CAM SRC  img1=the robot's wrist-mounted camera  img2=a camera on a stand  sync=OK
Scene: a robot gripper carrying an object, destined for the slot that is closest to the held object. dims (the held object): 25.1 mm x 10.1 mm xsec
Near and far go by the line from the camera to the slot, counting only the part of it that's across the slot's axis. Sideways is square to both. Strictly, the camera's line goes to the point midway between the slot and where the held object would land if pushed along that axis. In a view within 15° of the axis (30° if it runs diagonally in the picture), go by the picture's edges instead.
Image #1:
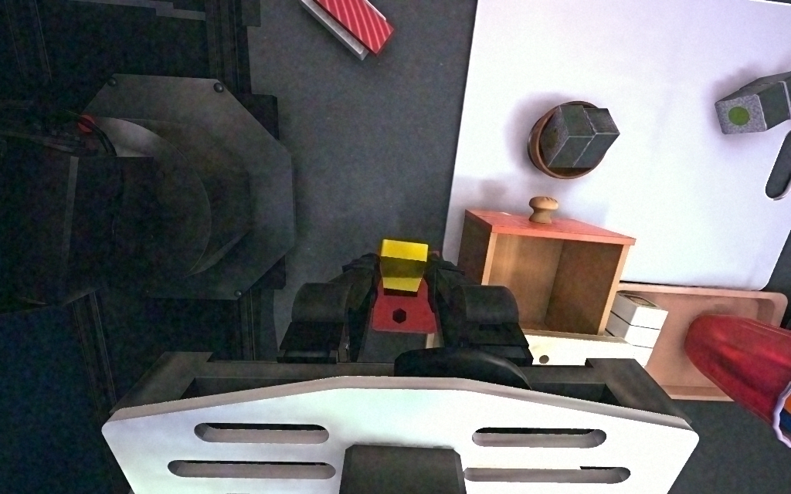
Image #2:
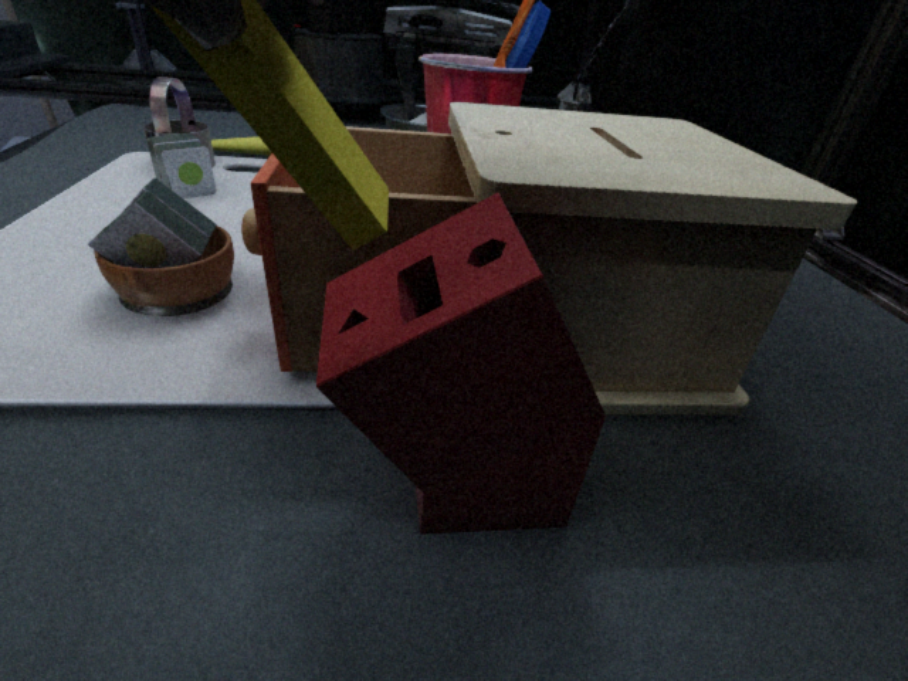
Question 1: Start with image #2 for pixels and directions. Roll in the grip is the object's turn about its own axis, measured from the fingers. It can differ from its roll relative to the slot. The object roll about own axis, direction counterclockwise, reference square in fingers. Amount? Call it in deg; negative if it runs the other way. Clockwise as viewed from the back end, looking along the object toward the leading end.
-5

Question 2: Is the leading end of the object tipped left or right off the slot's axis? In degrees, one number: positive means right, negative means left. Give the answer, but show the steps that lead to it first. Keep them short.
Leading end at (373, 219)
30 mm back along its center line: (293, 114)
If it were straight, that would be at (300, 109)
The difference has a component of 8.1 px left
At about 4.52 px/mm, that's 8.1 / 4.52 = 1.8 mm
Its back end leans asin(1.8 / 30) = 3° that way, so its leading end points right
So: 3

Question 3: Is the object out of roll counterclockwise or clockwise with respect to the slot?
clockwise

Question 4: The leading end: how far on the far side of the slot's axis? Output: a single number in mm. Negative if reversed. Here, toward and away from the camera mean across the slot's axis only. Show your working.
Leading end at (373, 219), slot at (417, 287)
Gap along the axis ≈ 24.3 mm
Pushed straight in, it lands at (418, 287)
Its miss has a component of 0.5 px toward the camera
Scale that way ≈ 1.77 px/mm
Offset = 0.5 / 1.77 = 0.3 mm
So: -0.3

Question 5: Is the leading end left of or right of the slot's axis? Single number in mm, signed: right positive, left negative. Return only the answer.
0.2

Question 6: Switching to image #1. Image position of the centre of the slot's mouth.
(400, 288)

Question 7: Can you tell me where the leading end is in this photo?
(400, 283)

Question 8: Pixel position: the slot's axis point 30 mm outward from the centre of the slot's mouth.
(401, 281)

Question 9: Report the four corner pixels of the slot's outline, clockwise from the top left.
(384, 279), (417, 281), (417, 297), (383, 295)

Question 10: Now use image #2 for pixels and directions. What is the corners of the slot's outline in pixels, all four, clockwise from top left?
(396, 272), (432, 254), (443, 305), (401, 325)

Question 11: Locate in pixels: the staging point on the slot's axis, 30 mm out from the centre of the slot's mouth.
(360, 201)

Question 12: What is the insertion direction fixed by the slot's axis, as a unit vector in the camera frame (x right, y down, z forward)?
[0.44, 0.66, 0.61]

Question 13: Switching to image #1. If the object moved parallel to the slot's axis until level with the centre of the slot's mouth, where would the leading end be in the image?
(400, 288)
